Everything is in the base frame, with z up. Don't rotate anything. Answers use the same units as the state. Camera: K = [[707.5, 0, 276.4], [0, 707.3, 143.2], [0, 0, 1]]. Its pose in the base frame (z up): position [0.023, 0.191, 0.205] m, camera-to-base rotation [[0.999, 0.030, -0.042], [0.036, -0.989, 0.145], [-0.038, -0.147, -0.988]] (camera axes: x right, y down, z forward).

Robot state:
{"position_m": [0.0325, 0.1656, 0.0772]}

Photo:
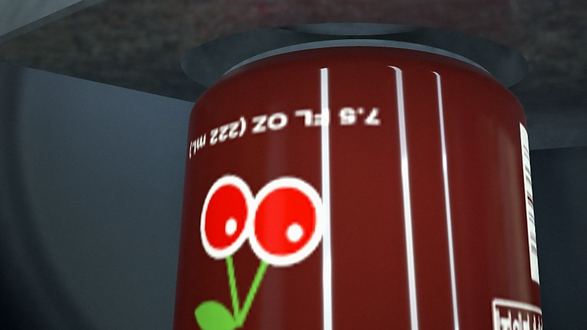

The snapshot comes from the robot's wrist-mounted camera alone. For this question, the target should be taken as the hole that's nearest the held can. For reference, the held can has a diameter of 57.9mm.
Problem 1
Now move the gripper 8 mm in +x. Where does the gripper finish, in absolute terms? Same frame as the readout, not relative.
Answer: [0.0405, 0.1656, 0.0772]

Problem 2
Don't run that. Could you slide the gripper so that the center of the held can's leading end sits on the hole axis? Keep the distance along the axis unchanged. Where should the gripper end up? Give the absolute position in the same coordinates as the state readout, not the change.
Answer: [0.0319, 0.1656, 0.0774]
